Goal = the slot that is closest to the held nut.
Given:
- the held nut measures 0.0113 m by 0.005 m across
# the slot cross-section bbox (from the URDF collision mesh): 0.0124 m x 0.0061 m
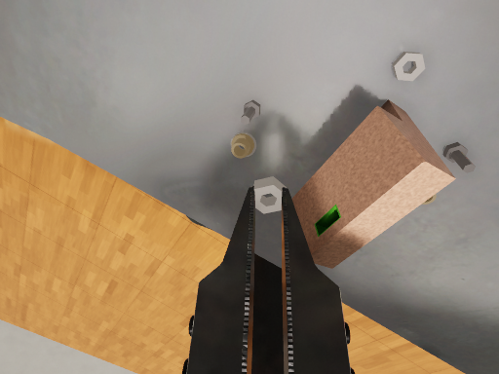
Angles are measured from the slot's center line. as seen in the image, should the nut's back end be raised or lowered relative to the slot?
it should be lowered.

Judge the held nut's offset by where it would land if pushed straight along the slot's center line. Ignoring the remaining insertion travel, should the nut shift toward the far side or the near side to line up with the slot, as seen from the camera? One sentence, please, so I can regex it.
It should shift toward the far side.
